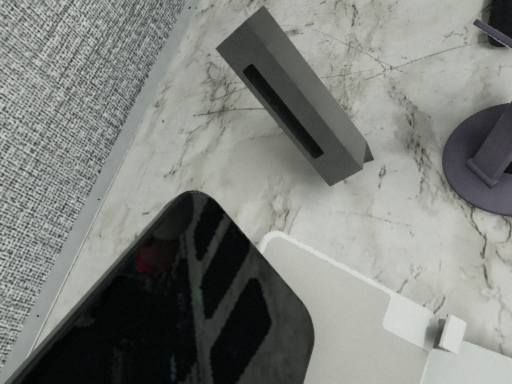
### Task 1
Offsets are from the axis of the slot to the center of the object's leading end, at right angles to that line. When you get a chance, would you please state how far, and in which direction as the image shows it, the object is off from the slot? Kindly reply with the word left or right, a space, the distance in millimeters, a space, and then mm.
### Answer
right 14.4 mm
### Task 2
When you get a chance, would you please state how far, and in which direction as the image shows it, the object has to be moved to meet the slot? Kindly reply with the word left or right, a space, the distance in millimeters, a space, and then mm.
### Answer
left 14.4 mm
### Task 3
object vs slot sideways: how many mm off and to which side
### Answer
14.4 mm, right
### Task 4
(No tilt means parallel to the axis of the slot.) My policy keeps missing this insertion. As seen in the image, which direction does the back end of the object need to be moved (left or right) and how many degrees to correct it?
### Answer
Right, 5 degrees
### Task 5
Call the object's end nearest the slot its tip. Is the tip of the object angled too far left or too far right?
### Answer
Too far right
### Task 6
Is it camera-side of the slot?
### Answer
Yes.
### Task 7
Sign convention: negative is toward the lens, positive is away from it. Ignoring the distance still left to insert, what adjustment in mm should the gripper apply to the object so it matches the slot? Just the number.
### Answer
12.3
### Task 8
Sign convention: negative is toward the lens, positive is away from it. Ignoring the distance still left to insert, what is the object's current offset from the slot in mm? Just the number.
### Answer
-12.3
